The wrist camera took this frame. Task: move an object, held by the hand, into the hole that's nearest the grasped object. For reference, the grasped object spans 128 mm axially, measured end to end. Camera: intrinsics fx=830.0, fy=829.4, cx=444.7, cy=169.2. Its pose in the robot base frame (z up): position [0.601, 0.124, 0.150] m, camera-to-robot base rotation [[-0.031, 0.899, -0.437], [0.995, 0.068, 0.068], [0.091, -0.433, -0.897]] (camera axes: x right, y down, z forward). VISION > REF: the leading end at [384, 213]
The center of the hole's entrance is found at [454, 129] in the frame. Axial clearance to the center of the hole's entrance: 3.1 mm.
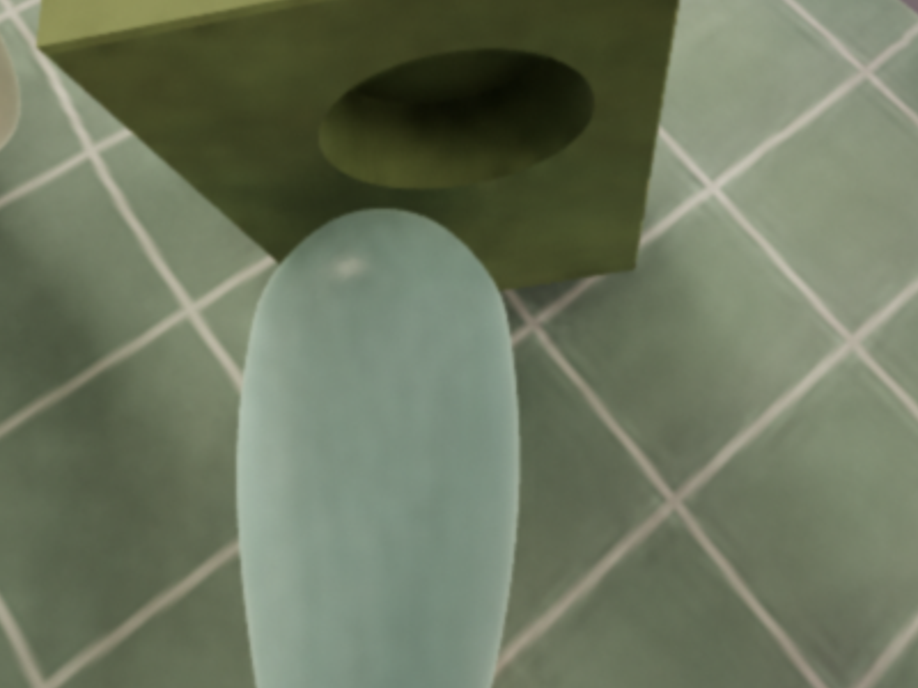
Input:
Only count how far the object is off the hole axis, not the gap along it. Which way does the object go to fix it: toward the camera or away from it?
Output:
Toward the camera, 14.2 mm.
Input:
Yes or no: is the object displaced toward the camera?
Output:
No
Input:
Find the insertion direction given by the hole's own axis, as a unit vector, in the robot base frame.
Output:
[-0.99, -0.14, 0.00]
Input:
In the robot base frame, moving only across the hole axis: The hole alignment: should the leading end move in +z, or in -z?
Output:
+z
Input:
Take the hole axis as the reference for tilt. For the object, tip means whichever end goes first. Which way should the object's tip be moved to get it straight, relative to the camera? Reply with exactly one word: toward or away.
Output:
away
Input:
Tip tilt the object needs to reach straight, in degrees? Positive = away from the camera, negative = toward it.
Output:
+5.3°
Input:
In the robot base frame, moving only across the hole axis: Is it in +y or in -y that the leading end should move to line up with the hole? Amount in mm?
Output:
7.5 mm +y
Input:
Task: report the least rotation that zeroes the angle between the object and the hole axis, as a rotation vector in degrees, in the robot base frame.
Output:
[1, -6, 6]
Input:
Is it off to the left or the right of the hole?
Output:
left
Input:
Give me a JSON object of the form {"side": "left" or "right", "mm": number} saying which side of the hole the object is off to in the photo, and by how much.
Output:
{"side": "left", "mm": 9.1}
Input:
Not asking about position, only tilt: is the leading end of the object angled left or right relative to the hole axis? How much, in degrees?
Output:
6.7° right
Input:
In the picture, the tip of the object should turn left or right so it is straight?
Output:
left
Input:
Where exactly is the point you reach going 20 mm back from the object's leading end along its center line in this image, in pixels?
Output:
[379, 380]
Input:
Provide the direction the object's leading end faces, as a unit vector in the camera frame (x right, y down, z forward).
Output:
[0.00, -0.94, 0.34]
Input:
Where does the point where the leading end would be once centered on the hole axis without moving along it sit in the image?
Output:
[457, 154]
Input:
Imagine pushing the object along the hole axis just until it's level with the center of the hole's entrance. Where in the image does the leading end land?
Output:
[381, 190]
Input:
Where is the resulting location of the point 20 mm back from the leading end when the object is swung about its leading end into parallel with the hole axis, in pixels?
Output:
[398, 376]
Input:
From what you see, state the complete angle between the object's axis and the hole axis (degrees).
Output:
8.5
